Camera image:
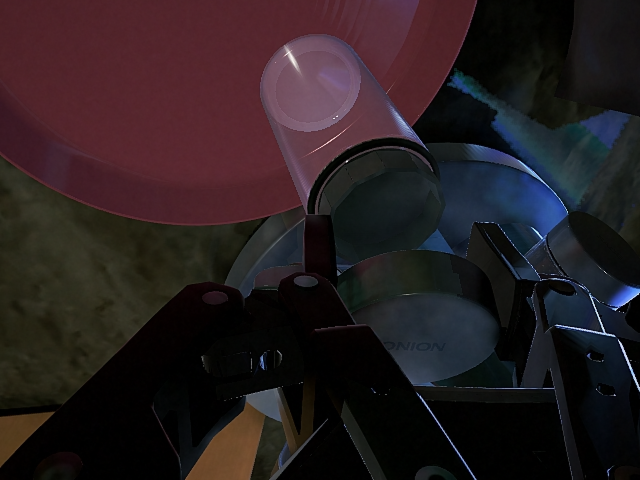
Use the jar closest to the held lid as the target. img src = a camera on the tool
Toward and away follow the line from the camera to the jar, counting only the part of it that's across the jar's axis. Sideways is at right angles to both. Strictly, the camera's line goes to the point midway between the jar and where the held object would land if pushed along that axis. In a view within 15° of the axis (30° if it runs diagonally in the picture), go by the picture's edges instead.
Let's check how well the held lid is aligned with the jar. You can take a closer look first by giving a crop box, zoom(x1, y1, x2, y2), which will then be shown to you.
zoom(220, 30, 560, 370)
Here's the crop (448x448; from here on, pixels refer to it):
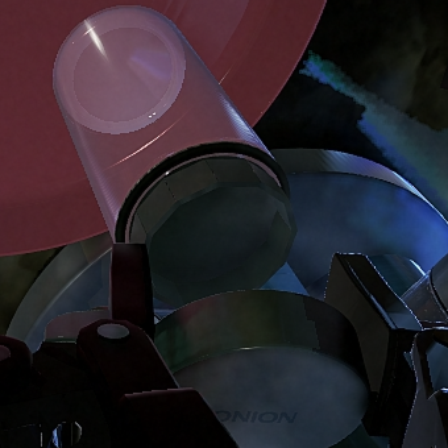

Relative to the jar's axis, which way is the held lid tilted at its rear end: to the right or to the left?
left

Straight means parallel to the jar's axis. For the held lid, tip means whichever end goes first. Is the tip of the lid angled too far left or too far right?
Too far right

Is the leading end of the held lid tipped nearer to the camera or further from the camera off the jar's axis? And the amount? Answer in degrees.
nearer, 1°
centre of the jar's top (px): (219, 249)
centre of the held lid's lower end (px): (245, 359)
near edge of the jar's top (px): (190, 192)
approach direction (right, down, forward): [-0.26, -0.64, 0.72]
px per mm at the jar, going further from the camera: 3.1
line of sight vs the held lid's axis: 56°
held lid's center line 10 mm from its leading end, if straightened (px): (265, 397)
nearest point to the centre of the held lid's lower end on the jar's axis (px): (273, 346)
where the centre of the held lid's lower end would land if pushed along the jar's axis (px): (194, 260)
